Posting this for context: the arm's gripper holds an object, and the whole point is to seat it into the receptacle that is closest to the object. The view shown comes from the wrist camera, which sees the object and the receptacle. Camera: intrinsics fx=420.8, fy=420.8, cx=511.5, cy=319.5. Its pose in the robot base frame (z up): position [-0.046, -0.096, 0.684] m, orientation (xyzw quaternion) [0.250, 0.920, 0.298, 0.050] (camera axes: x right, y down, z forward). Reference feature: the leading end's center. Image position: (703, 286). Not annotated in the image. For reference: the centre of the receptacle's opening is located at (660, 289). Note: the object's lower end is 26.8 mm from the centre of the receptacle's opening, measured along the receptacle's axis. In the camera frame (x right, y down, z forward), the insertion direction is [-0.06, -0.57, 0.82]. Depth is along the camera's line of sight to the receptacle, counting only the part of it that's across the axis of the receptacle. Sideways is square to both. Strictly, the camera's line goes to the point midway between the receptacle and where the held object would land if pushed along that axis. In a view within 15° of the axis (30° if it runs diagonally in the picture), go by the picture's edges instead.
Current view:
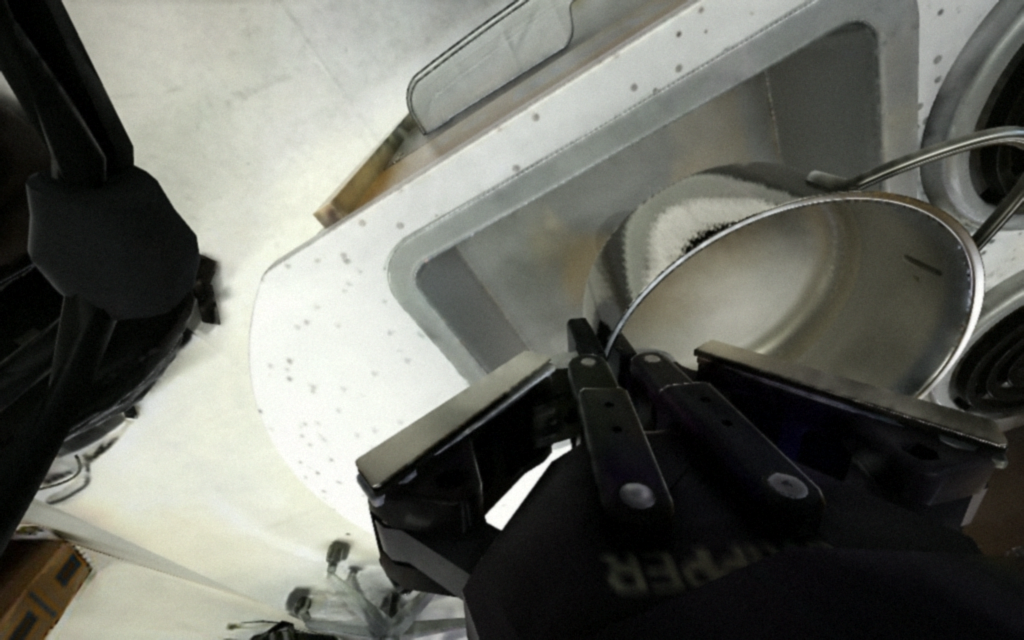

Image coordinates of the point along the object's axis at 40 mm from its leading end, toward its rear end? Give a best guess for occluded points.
(745, 337)
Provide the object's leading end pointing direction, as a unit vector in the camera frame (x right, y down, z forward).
[-0.04, -0.57, 0.82]
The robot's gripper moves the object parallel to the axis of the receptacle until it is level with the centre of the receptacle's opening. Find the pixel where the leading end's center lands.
(681, 260)
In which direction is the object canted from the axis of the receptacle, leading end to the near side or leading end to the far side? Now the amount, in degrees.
Far side, 0.8 degrees
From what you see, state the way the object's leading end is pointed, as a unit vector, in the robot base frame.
[-0.01, 0.01, -1.00]
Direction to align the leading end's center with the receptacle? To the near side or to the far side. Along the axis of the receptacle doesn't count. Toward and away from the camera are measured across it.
Far side
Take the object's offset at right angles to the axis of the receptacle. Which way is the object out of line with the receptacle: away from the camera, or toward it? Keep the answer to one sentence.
It is out of line toward the camera.
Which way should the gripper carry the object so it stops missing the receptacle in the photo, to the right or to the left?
It should carry it to the left.
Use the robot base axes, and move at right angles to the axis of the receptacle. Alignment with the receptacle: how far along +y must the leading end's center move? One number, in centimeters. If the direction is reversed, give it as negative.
1.09
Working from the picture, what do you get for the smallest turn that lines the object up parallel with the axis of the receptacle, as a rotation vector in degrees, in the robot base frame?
[-1, 0, 0]
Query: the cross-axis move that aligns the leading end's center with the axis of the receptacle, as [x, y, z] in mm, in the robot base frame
[15.1, 10.9, 0.0]
